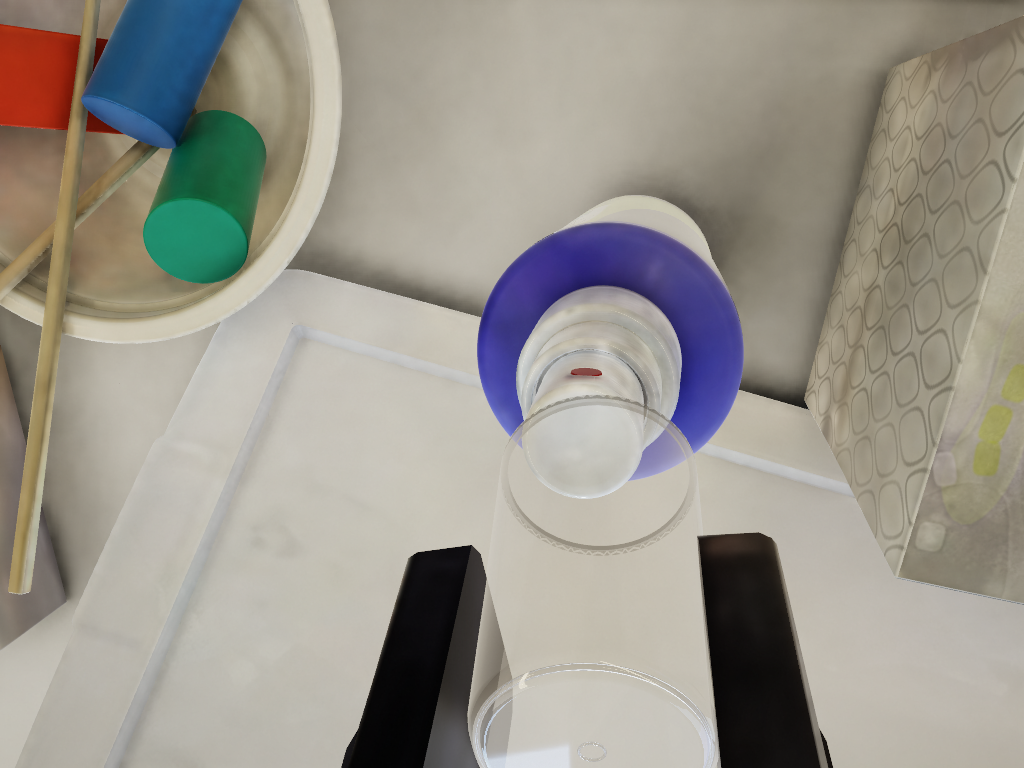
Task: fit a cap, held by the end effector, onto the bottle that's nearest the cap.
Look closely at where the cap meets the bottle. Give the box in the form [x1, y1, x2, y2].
[340, 228, 880, 768]
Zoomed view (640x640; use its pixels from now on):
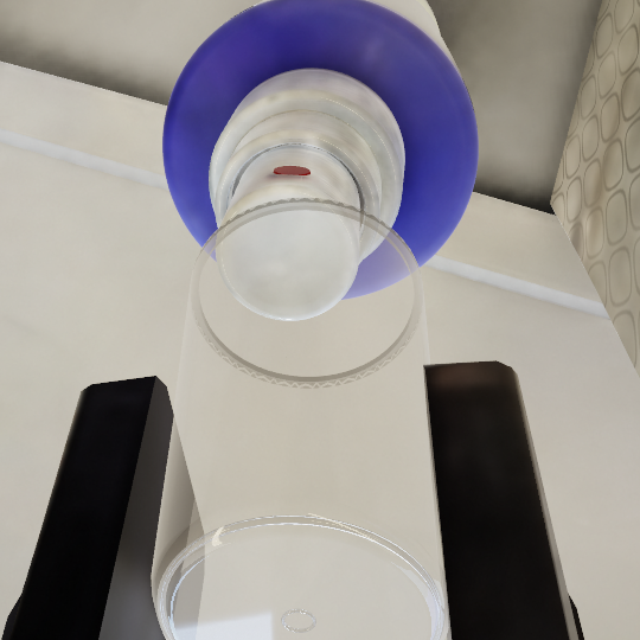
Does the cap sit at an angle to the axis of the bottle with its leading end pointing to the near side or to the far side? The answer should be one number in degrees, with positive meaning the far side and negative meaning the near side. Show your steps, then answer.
If it were straight, the cap would be seen about 21° from end-on
It's seen about 37° from end-on
Its back end leans 37 - 21 = 16° to the far side, so its leading end points to the near side
=> -16
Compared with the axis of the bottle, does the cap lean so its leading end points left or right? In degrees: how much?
Left, 8 degrees
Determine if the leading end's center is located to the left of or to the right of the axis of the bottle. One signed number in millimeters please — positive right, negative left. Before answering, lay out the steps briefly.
Leading end at [305, 295], bottle at [285, 256]
Gap along the axis ≈ 11.9 mm
Pushed straight on, it lands at [313, 258]
Its miss has a component of 28.1 px right
Scale that way ≈ 9.08 px/mm
Offset = 28.1 / 9.08 = 3.1 mm
=> 3.1
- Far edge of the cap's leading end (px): [277, 379]
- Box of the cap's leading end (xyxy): [191, 197, 423, 383]
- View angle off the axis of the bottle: 19 degrees
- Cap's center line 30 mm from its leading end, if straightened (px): [272, 439]
